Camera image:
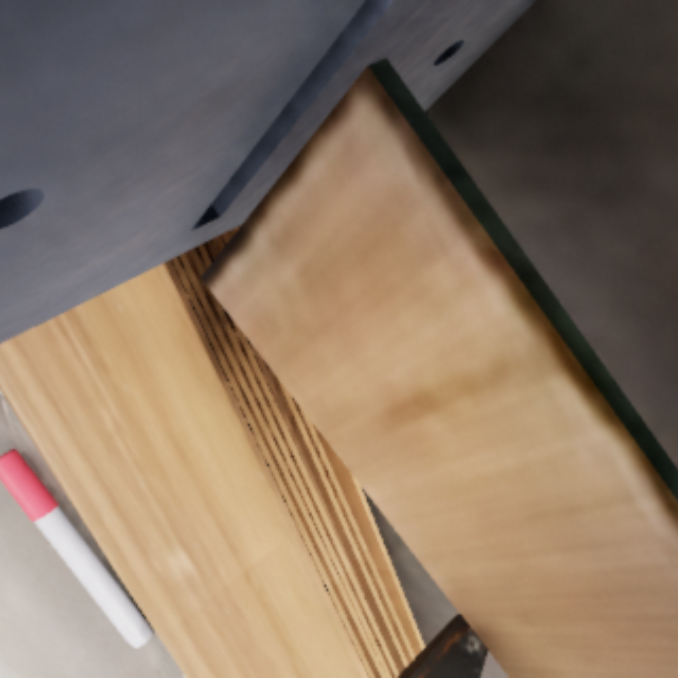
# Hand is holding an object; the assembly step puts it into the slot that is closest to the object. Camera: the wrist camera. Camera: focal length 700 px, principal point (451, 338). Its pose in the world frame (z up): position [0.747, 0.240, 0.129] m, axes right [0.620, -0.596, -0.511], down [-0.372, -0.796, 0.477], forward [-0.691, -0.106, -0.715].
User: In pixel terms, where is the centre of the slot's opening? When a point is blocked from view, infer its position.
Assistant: (296, 107)

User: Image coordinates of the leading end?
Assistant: (270, 193)

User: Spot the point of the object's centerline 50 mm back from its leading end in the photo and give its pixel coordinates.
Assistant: (478, 473)

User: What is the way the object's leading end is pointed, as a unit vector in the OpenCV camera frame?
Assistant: [-0.58, -0.80, -0.12]

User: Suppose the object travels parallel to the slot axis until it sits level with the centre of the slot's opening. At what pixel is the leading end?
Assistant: (237, 150)

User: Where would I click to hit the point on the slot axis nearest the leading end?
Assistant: (328, 151)

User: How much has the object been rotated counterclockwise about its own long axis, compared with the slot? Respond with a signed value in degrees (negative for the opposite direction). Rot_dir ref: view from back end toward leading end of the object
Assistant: 8

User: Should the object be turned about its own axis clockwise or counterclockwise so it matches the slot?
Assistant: Clockwise

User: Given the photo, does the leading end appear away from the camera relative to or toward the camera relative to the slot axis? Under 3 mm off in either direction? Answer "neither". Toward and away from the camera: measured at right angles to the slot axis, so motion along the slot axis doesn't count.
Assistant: neither

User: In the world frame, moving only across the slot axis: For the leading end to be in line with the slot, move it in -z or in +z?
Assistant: -z

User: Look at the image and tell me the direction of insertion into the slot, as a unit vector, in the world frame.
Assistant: [0.00, 1.00, 0.00]

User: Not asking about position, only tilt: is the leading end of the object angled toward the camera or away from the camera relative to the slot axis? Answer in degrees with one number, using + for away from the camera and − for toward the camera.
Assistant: -1

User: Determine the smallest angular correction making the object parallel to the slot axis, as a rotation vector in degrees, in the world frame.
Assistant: [0, 0, 1]

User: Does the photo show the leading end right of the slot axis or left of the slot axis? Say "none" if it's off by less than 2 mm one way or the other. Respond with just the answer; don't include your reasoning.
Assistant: Left

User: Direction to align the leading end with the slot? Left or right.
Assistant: Right

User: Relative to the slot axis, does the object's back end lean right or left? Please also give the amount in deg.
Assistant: Left, 1°

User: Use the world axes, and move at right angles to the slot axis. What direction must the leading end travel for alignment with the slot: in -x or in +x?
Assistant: +x
